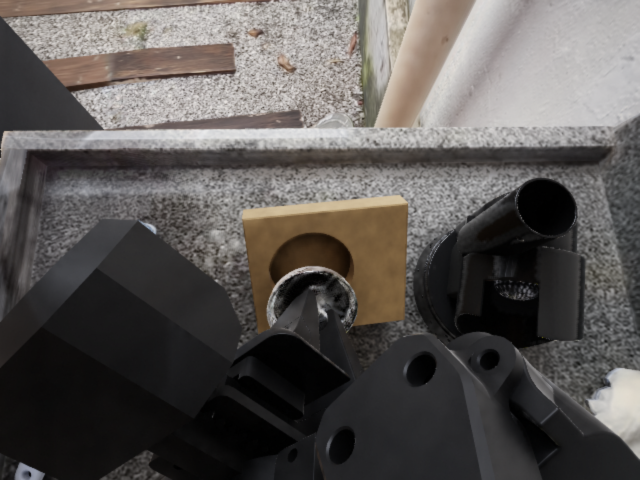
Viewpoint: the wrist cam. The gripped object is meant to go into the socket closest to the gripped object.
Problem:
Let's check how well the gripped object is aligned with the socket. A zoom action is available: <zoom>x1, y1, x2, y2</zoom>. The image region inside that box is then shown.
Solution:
<zoom>230, 200, 390, 360</zoom>
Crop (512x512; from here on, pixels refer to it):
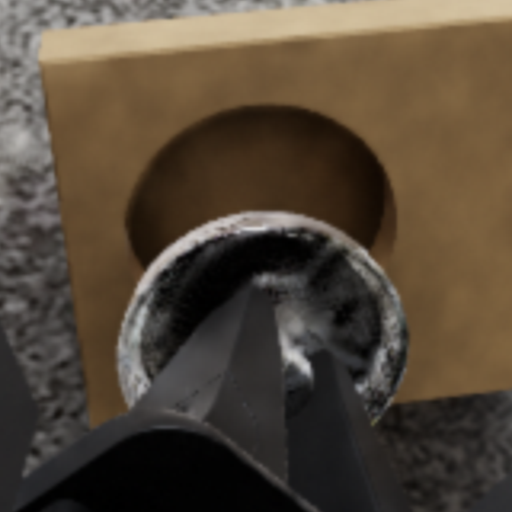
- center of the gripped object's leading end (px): (259, 329)
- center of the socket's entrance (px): (262, 231)
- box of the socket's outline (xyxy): [124, 104, 396, 349]
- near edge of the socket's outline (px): (235, 107)
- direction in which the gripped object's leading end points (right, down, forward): [-0.13, -0.39, 0.91]
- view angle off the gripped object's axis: 32.9°
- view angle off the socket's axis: 28.0°
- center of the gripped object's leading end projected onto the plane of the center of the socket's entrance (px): (247, 270)
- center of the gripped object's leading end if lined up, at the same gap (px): (275, 287)

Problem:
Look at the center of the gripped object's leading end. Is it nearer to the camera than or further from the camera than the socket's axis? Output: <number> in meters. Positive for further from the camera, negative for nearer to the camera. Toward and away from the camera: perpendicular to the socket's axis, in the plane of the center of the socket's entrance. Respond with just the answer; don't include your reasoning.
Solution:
0.007

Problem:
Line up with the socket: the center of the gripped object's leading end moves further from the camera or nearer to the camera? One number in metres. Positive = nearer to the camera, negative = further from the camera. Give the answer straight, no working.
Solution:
0.007
